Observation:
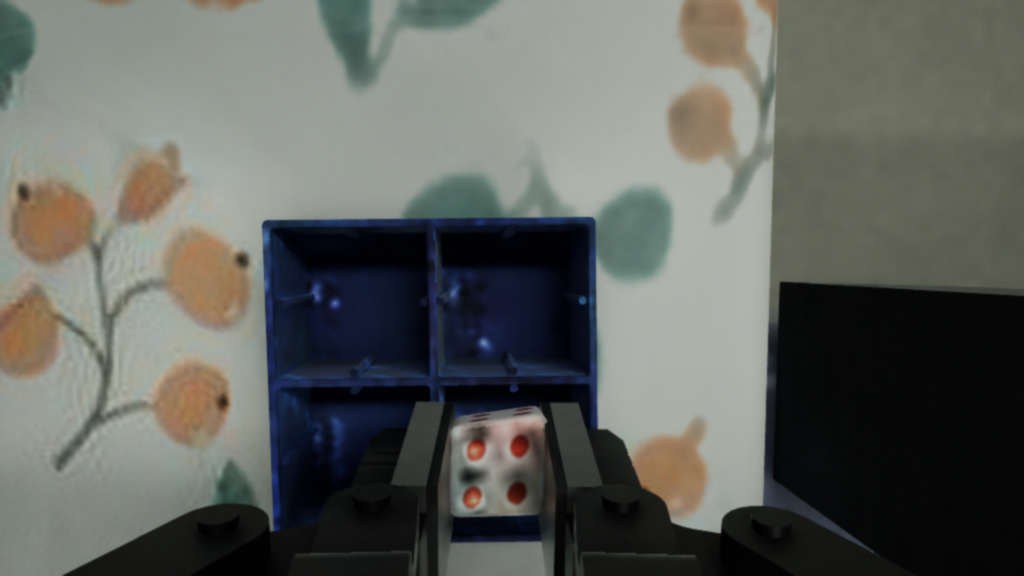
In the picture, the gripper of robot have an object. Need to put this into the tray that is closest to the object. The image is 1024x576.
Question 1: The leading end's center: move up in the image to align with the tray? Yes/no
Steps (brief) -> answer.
Leading end at [497, 452], tray at [515, 460]
Gap along the axis ≈ 6.5 mm
Pushed straight in, it lands at [496, 444]
Its miss has a component of 15.5 px up in the image
Scale that way ≈ 5.23 px/mm
Offset = 15.5 / 5.23 = 3.0 mm
Answer: No
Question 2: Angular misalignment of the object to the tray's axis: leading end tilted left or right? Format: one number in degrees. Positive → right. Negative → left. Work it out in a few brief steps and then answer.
Leading end at [497, 452]
10 mm back along its center line: [497, 460]
If it were straight, that would be at [499, 464]
The difference has a component of 1.2 px left
At about 5.85 px/mm, that's 1.2 / 5.85 = 0.2 mm
Its rear end leans asin(0.2 / 10) = 1° that way, so its leading end points right
Answer: +1
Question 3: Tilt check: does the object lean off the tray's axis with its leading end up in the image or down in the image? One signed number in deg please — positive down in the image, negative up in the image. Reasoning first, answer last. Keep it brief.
Leading end at [497, 452]
10 mm back along its center line: [497, 460]
If it were straight, that would be at [499, 464]
The difference has a component of 3.9 px up in the image
At about 5.81 px/mm, that's 3.9 / 5.81 = 0.7 mm
Its rear end leans asin(0.7 / 10) = 4° that way, so its leading end points down in the image
Answer: +4
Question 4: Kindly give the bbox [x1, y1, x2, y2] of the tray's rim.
[437, 383, 591, 537]
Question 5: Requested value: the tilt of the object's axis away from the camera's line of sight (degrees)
8
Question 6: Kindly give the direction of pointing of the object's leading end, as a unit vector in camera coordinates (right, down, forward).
[-0.02, 0.04, 1.00]
